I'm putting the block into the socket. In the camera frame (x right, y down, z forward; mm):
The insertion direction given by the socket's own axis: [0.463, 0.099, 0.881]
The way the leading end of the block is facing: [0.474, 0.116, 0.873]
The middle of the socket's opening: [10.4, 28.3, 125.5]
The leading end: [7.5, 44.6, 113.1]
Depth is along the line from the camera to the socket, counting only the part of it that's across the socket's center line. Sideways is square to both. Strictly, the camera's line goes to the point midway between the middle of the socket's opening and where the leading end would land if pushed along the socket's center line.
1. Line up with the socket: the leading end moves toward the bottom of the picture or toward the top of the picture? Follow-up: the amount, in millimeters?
Up, 16.9 mm
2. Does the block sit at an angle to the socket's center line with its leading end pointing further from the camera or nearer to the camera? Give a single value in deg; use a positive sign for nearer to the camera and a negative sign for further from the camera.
0
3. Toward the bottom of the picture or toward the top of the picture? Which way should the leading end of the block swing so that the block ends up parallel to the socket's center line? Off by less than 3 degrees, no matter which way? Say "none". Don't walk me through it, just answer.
none
